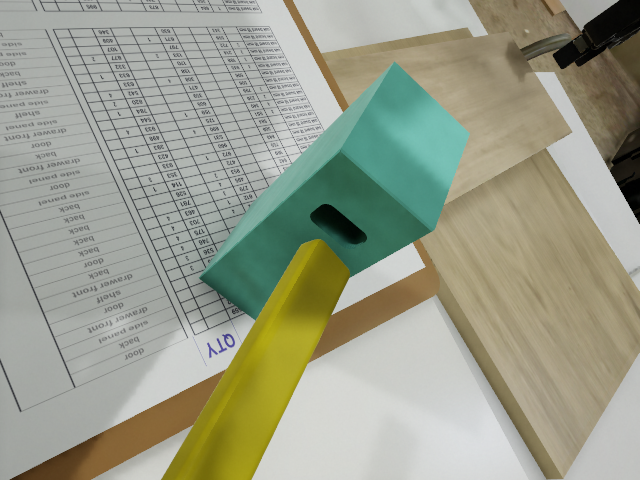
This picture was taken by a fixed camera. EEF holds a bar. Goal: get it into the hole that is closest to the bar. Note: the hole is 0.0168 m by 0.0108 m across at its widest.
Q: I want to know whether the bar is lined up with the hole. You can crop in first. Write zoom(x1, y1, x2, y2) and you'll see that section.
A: zoom(150, 110, 500, 460)
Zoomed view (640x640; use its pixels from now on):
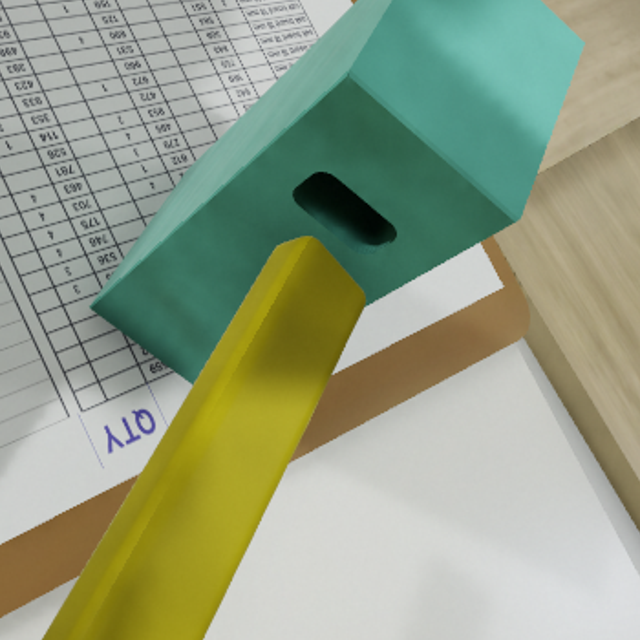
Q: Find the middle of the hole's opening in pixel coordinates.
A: [344, 214]
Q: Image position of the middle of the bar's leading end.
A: [325, 267]
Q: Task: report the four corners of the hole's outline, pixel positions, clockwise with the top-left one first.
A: [286, 195], [322, 165], [404, 234], [364, 259]
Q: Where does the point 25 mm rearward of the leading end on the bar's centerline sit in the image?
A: [253, 401]
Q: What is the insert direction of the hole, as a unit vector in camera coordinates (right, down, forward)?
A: [0.38, -0.69, 0.61]
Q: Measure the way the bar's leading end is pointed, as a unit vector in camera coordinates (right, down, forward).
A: [0.39, -0.68, 0.62]
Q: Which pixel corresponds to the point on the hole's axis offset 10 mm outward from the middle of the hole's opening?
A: [320, 259]
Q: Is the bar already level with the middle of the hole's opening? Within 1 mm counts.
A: No
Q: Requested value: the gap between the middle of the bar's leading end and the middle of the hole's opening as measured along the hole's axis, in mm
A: 12.3
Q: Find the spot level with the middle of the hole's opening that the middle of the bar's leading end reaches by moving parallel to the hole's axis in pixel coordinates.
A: [354, 211]
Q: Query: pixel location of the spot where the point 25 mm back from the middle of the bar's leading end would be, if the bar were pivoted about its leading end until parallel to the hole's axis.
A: [254, 402]
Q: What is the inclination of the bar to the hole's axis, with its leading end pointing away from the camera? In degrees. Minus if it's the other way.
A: 1
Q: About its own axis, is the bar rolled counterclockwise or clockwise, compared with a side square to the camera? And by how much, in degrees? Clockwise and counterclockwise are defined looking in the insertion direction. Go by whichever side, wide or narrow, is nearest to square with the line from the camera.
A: 31° clockwise
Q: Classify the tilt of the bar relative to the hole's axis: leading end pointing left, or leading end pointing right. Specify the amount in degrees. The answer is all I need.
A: 0°
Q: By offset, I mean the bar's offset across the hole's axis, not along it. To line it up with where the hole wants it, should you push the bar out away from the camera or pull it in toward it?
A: Push out
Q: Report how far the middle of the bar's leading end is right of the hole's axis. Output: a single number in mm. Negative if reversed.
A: 1.2
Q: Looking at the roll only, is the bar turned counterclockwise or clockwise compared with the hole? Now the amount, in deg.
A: 13° clockwise
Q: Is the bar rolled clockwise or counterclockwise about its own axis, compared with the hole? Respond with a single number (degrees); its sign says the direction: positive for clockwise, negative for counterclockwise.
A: 13
